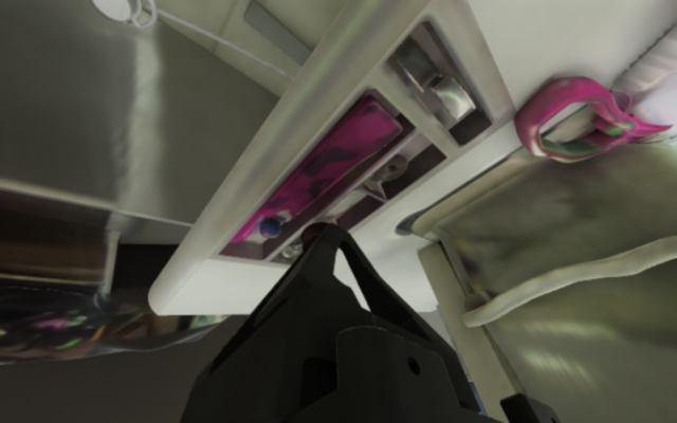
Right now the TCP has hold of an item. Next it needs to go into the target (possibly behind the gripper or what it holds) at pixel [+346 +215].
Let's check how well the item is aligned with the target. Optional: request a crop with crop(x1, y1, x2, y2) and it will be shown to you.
crop(150, 80, 410, 340)
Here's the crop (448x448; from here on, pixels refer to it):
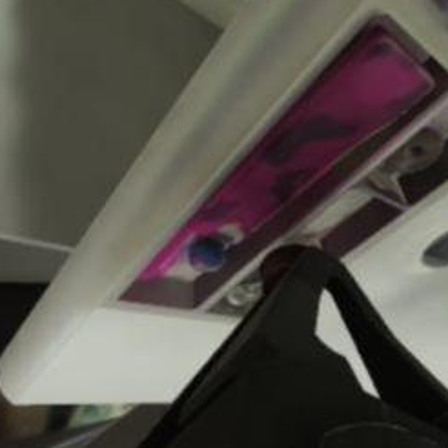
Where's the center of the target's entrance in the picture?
(338, 232)
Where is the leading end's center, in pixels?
(290, 266)
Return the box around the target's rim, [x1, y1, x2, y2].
[273, 186, 405, 268]
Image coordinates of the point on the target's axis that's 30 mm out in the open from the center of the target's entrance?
(358, 303)
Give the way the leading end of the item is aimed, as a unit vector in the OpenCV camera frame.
[-0.21, -0.66, 0.72]
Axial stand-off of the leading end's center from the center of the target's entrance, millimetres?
15.5 mm
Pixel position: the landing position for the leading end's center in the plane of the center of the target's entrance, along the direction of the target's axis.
(282, 229)
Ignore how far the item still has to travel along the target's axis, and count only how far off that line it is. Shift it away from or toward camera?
Away
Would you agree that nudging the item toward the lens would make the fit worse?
Yes
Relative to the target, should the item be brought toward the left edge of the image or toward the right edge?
It should be brought toward the right edge.
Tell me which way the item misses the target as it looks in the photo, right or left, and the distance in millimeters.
Left, 19.6 millimeters
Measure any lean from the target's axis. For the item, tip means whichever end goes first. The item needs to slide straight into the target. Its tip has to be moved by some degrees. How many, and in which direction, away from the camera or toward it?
12 degrees, toward the camera.
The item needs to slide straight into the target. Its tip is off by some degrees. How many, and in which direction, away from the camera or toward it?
12 degrees, away from the camera.
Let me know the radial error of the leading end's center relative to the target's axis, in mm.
22.5 mm
